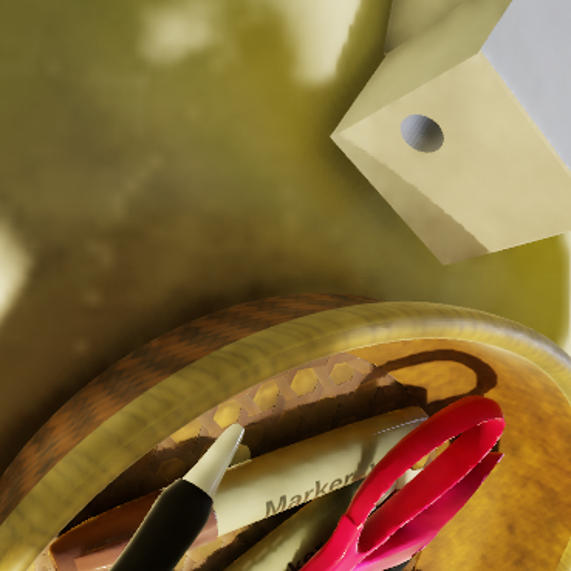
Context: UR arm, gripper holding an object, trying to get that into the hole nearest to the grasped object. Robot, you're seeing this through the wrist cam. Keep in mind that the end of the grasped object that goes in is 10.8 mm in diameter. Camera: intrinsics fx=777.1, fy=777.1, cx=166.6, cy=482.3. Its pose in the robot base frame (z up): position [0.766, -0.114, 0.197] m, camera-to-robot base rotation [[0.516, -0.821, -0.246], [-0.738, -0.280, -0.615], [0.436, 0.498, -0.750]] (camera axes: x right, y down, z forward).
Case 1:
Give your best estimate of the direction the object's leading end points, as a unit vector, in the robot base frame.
[0.90, -0.31, -0.31]
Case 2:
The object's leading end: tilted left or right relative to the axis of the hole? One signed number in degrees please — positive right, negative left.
1
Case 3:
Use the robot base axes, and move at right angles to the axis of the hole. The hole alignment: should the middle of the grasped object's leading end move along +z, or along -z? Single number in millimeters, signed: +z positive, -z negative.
-11
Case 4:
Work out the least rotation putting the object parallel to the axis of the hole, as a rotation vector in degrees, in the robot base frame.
[0, 0, 1]
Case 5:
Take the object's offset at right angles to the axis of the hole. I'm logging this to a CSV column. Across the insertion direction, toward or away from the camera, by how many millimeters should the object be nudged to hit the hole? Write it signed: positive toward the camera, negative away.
-15
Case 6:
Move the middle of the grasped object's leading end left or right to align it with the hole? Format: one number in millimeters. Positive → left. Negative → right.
2
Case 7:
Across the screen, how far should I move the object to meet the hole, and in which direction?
2 mm to the left
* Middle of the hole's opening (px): x=421, y=133
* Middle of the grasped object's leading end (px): x=239, y=427
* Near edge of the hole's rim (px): x=431, y=118
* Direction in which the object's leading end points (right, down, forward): [0.56, -0.80, 0.21]
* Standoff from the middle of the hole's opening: 93 mm
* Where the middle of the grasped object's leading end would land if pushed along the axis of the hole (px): x=455, y=98
